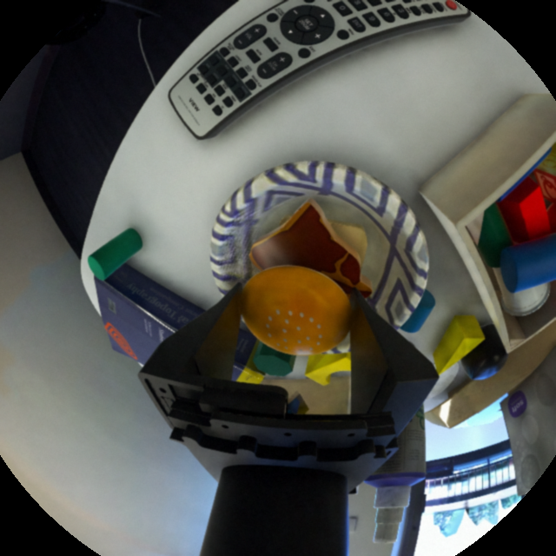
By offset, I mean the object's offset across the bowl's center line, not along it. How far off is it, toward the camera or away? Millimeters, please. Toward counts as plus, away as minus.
-16.3 mm
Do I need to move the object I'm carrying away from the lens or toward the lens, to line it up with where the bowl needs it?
I need to move it toward the lens.
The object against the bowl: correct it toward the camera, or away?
toward the camera
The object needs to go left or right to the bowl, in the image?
Right
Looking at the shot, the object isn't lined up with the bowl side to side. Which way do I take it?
Right
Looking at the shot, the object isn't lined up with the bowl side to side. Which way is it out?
Left
